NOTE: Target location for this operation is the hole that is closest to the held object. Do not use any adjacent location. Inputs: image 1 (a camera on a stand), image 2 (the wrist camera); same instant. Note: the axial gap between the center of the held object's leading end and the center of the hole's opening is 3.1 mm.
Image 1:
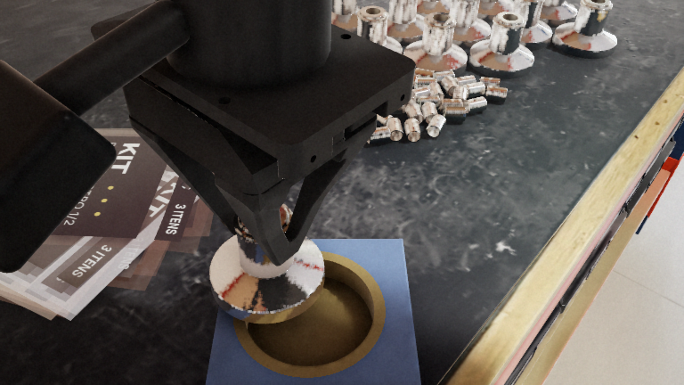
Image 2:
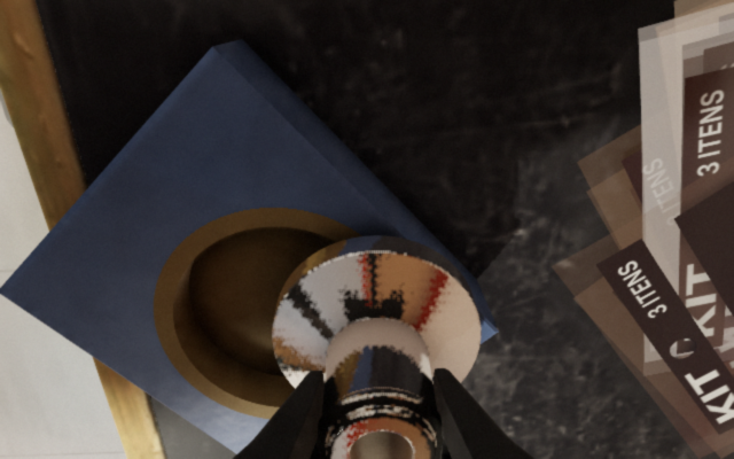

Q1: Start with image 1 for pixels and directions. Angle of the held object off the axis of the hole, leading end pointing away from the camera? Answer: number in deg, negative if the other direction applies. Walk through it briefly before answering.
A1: Leading end at (268, 276)
10 mm back along its center line: (267, 263)
If it were straight, that would be at (266, 263)
The difference has a component of 0.2 px farther from the camera
At about 1.57 px/mm, that's 0.2 / 1.57 = 0.1 mm
Its back end leans asin(0.1 / 10) = 1° that way, so its leading end points closer to the camera
Answer: -1
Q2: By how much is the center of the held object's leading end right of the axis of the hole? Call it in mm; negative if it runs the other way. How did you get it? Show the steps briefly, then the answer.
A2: Leading end at (268, 276), hole at (309, 307)
Gap along the axis ≈ 3.1 mm
Pushed straight in, it lands at (268, 280)
Its miss has a component of 38.6 px left
Scale that way ≈ 2.03 px/mm
Offset = 38.6 / 2.03 = 19.0 mm
Answer: -19.0
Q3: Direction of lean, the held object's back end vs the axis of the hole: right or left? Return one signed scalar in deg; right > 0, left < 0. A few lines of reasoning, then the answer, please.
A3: Leading end at (268, 276)
10 mm back along its center line: (267, 263)
If it were straight, that would be at (266, 263)
The difference has a component of 0.6 px right
At about 2.06 px/mm, that's 0.6 / 2.06 = 0.3 mm
Its back end leans asin(0.3 / 10) = 2° that way, so its leading end points left
Answer: 2
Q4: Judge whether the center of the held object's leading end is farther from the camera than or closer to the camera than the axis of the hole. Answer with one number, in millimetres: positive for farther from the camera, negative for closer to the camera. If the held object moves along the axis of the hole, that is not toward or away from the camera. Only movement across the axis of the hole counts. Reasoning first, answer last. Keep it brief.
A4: Image 1: leading end at (268, 276), hole at (309, 307)
Image 2: leading end at (375, 324), hole at (282, 325)
Let g be the gap along the axis, d the offset away from image 1's camera, and s the offset to the right in image 1
s ≈ -19.0 mm
In image 1 it looks 16.4 mm out along the axis: 0.58 g + 0.81 d + 0.05 s = 16.4
In image 2 it looks 25.3 mm across the axis (right is positive): 0.91 d - 0.42 s = 25.3
Solving: g = 3.3 mm, d = 19.0 mm
Answer: 19.0
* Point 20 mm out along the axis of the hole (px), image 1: (308, 282)
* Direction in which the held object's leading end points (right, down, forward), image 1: [-0.04, 0.75, 0.66]
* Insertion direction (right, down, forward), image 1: [-0.01, 0.73, 0.68]
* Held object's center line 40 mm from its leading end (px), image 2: (380, 442)
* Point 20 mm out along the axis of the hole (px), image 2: (271, 372)
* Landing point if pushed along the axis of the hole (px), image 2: (375, 318)
